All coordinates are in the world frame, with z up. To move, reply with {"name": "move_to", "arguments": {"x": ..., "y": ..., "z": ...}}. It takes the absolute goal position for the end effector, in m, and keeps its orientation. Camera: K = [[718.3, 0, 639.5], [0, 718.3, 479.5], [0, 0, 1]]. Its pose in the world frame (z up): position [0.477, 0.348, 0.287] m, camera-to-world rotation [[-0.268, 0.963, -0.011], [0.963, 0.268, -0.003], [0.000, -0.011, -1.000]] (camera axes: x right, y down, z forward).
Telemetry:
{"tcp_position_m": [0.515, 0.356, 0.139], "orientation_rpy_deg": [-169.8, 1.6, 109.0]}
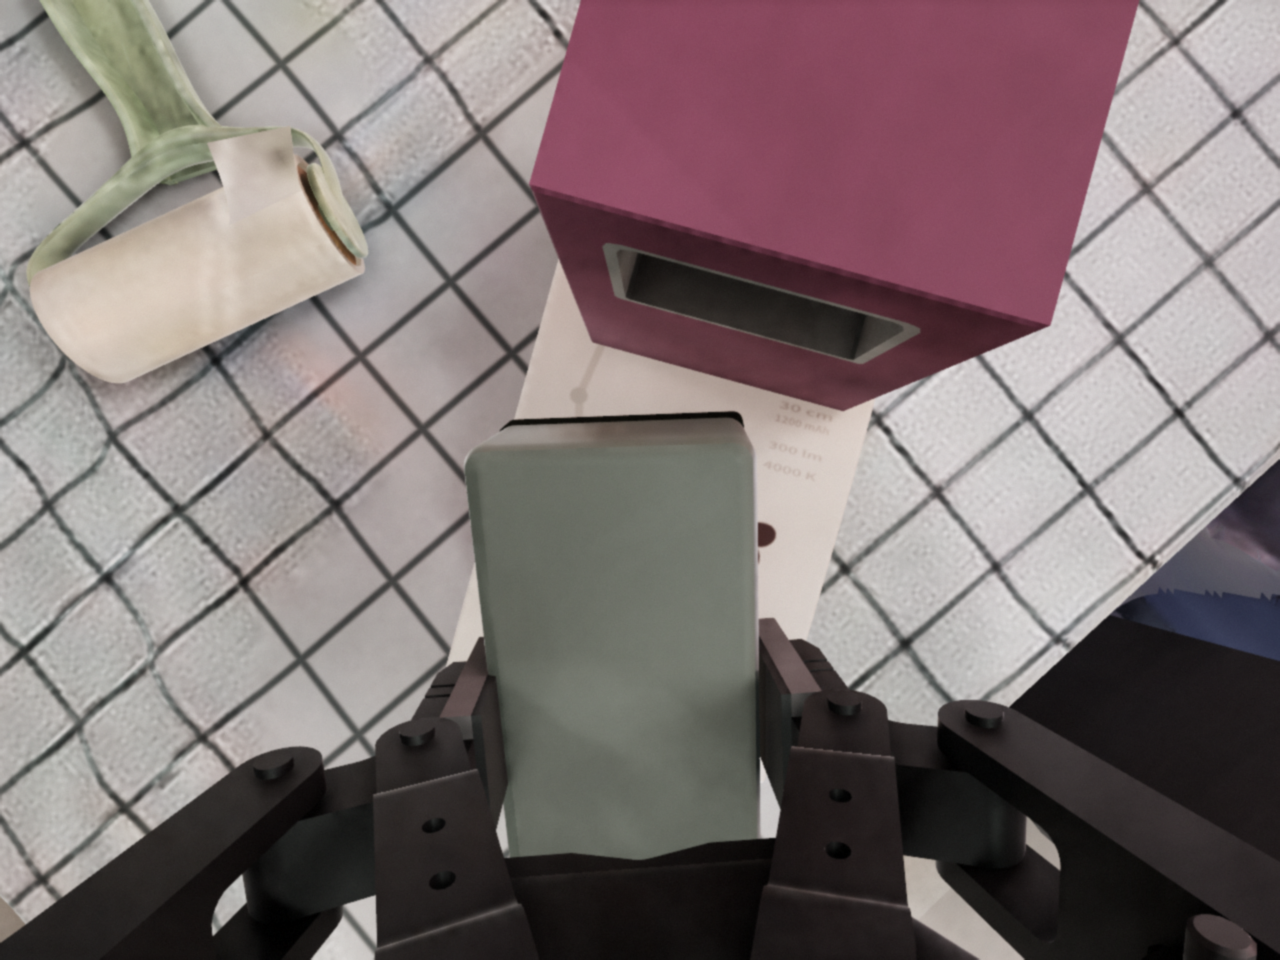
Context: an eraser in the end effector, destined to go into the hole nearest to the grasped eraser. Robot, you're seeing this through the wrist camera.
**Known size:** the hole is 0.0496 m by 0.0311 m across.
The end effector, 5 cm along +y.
{"name": "move_to", "arguments": {"x": 0.515, "y": 0.406, "z": 0.139}}
